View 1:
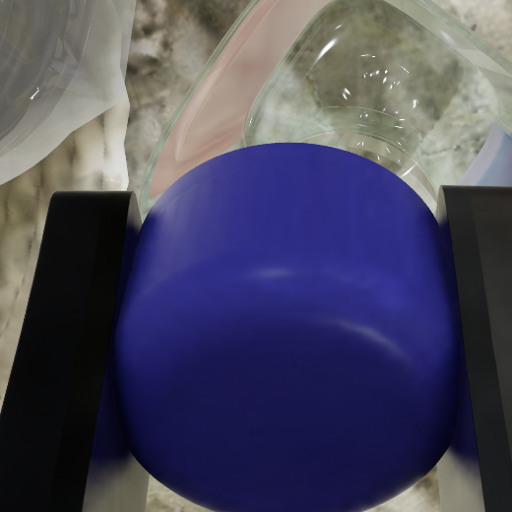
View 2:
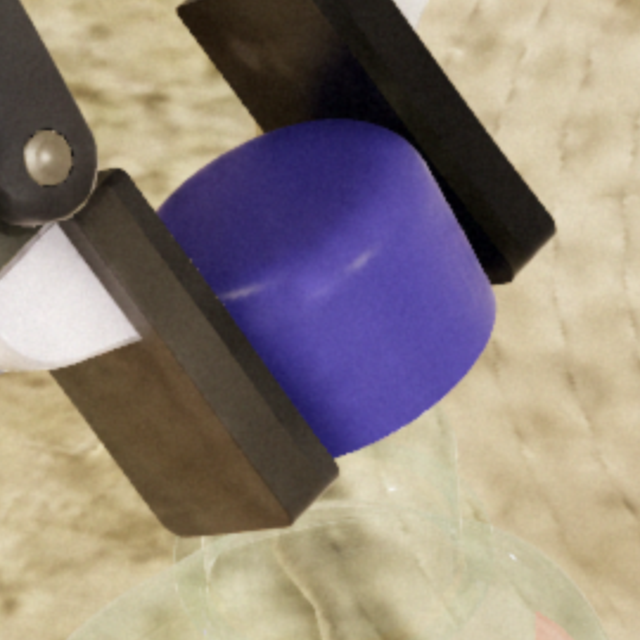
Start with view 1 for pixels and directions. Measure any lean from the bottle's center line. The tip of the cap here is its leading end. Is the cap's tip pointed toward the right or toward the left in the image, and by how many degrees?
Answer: Toward the left, 4.6°

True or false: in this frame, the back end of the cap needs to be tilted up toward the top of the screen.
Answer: True

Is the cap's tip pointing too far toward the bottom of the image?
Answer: No

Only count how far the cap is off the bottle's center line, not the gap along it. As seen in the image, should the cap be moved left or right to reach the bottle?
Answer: Right
